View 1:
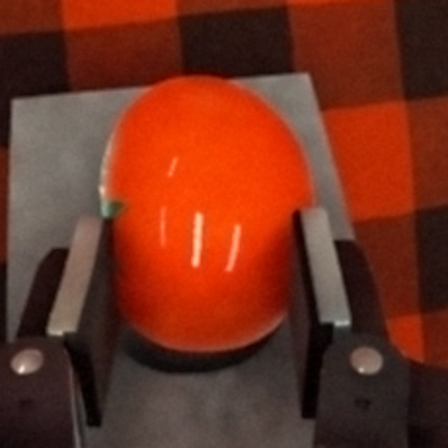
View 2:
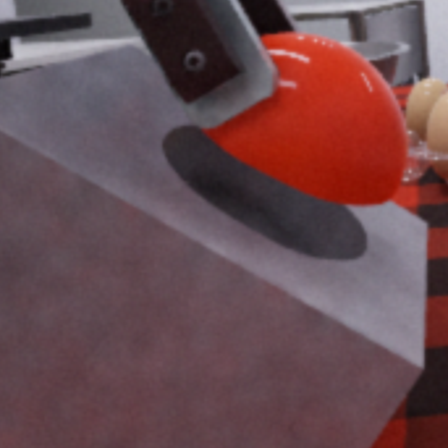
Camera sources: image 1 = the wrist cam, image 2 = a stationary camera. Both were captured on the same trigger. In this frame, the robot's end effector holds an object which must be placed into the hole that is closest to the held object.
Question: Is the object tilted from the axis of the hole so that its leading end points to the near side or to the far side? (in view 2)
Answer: Far side
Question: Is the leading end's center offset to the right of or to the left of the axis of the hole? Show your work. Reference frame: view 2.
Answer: Leading end at (295, 143), hole at (270, 191)
Gap along the axis ≈ 15.6 mm
Pushed straight in, it lands at (263, 191)
Its miss has a component of 5.5 px left
Scale that way ≈ 3.73 px/mm
Offset = 5.5 / 3.73 = 1.5 mm
=> Left
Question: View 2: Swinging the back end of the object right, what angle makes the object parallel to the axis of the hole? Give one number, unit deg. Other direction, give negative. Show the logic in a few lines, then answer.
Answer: Leading end at (295, 143)
20 mm back along its center line: (328, 81)
If it were straight, that would be at (335, 82)
The difference has a component of 5.7 px left
At about 3.82 px/mm, that's 5.7 / 3.82 = 1.5 mm
Its back end leans asin(1.5 / 20) = 4° that way, so its leading end points right
=> 4
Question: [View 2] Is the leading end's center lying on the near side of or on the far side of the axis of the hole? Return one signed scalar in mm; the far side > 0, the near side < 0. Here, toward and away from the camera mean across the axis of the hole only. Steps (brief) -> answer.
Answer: View 2: leading end at (295, 143), hole at (270, 191)
View 1: leading end at (203, 216), hole at (193, 247)
Let g be the gap along the axis, d the offset away from view 2's camera, and s the offset to the right in view 2
s ≈ -1.5 mm
In view 2 it looks 13.6 mm out along the axis: 0.92 g + 0.4 d = 13.6
In view 1 it looks 2.0 mm across the axis (right is positive): -0.99 d - 0.15 s = 2.0
Solving: g = 15.6 mm, d = -1.8 mm
=> -1.8
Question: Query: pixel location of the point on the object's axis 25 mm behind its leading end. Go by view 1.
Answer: (222, 153)
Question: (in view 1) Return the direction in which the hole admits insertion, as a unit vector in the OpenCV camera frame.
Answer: [0.01, 0.61, 0.80]
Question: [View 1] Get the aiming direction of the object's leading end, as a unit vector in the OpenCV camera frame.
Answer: [-0.12, 0.55, 0.82]
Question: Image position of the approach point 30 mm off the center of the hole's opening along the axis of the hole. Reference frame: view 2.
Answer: (329, 101)
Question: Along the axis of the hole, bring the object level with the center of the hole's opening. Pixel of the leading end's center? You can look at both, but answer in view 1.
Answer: (202, 252)
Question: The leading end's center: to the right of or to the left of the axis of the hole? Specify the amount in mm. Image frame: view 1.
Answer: Right, 2.0 mm
